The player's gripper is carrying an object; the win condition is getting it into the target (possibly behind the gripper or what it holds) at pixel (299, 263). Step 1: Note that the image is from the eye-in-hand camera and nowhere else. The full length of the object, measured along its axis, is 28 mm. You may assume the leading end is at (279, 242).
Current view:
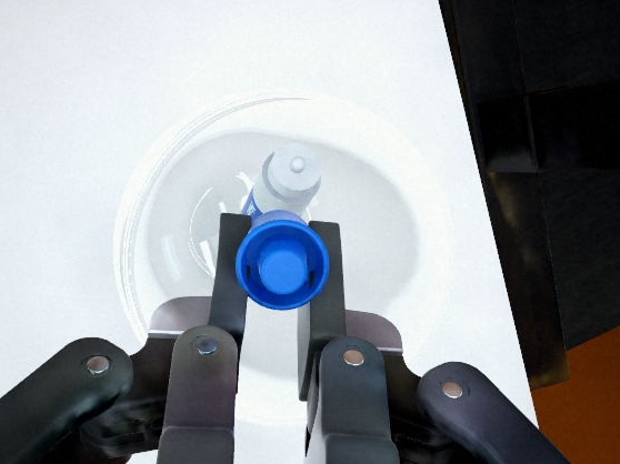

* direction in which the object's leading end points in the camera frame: [-0.07, -0.23, 0.97]

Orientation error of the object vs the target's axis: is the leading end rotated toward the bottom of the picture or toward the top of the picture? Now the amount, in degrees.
up, 7 deg

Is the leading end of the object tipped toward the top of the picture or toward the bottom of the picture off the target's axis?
up

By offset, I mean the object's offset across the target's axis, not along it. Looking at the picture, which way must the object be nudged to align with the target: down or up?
Down
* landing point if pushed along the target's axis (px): (276, 241)

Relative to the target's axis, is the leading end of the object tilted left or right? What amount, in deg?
right, 9 deg

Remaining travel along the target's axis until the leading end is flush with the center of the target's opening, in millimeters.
Unclear when looking along the axis: about 0 to 11 mm. A look from the side would settle it.
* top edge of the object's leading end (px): (279, 209)

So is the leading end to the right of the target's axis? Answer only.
no
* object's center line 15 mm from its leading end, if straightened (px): (291, 248)
